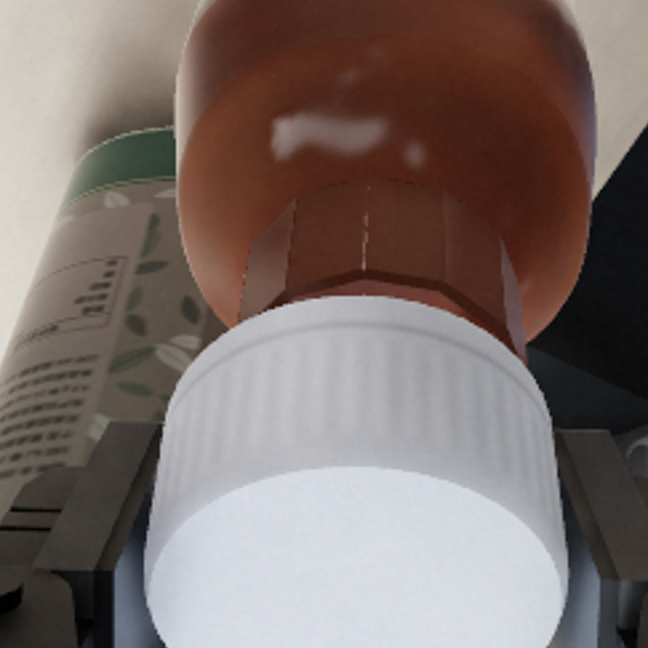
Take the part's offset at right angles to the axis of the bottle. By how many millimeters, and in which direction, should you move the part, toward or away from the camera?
4 mm away from the camera

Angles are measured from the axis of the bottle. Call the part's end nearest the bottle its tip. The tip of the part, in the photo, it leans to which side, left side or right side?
left

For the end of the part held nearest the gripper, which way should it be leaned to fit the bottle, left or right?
left

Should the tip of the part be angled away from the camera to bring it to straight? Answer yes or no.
yes

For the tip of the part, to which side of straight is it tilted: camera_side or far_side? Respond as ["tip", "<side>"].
["tip", "camera_side"]

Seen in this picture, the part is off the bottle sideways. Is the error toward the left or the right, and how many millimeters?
Toward the left, 2 mm

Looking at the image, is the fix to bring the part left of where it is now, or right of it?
The fix is to bring it right.
